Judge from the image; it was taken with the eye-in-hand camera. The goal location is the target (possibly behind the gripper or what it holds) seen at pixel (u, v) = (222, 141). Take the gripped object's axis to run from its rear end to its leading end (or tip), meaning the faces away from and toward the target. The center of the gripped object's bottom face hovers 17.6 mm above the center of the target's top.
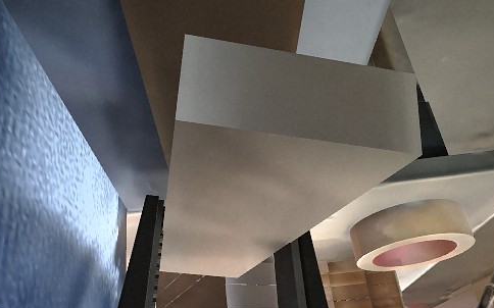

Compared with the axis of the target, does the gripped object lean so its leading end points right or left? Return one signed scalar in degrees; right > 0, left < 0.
9
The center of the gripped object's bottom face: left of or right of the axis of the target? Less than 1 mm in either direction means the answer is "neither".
neither
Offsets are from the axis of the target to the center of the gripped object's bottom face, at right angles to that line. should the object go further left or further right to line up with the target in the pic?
further right
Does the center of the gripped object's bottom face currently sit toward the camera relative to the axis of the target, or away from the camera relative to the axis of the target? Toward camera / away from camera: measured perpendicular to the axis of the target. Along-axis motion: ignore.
Away
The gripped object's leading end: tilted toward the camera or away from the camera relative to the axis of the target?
Toward
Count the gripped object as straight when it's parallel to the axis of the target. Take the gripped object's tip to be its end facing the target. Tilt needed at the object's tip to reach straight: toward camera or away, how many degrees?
Away, 7°
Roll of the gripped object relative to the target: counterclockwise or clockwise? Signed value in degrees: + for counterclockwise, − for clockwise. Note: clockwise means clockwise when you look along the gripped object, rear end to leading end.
-11
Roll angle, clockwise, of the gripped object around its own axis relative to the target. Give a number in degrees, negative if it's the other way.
11
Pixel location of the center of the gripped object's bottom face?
x=226, y=198
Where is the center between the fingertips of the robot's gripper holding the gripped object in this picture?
x=223, y=219
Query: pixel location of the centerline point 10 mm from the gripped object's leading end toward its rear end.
x=224, y=223
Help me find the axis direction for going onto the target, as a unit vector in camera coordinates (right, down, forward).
[-0.10, -0.90, 0.43]
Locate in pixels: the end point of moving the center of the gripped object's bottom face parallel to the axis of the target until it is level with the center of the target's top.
x=222, y=158
